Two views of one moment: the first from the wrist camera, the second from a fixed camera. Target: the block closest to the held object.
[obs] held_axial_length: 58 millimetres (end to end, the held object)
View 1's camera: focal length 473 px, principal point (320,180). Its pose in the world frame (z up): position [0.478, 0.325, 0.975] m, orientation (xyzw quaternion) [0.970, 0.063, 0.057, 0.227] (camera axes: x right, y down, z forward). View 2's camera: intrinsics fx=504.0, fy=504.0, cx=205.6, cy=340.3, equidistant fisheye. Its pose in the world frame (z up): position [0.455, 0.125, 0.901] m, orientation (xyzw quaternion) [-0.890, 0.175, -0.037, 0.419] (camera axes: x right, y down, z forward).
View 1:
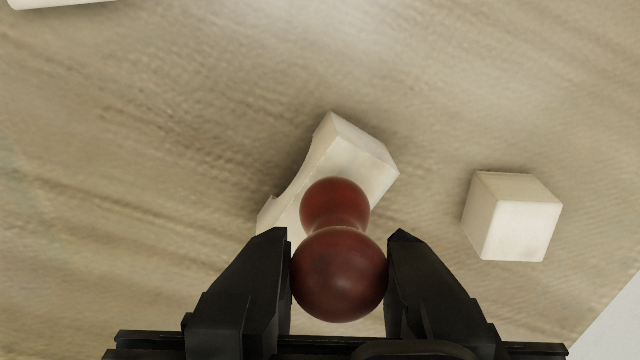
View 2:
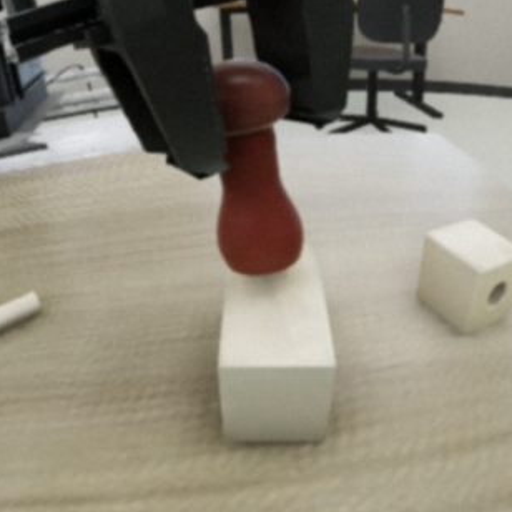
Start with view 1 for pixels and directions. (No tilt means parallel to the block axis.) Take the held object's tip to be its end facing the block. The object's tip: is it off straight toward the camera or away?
Away, by 6°.
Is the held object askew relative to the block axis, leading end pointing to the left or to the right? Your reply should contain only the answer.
right
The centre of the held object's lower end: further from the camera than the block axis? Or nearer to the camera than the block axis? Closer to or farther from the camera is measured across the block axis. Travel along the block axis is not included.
nearer
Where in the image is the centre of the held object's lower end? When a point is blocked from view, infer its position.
(334,203)
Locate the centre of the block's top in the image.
(325,215)
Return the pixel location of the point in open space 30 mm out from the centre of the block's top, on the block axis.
(333,261)
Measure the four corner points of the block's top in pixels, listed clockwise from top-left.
(337,135), (401,173), (314,283), (253,254)
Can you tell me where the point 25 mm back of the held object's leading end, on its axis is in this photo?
(336,236)
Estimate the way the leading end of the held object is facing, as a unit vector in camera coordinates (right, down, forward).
[0.00, -0.37, 0.93]
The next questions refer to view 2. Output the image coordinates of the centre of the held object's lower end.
(263,256)
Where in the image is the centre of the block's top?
(274,294)
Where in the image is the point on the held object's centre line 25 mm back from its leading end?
(250,178)
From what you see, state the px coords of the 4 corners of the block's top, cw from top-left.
(228,244), (315,242), (337,365), (216,366)
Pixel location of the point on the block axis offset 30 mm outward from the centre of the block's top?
(273,200)
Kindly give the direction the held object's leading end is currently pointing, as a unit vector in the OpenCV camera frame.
[0.20, 0.77, 0.61]
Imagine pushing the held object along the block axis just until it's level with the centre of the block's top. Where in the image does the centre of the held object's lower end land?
(263,277)
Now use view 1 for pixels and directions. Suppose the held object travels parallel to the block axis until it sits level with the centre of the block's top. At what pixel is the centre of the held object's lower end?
(332,194)
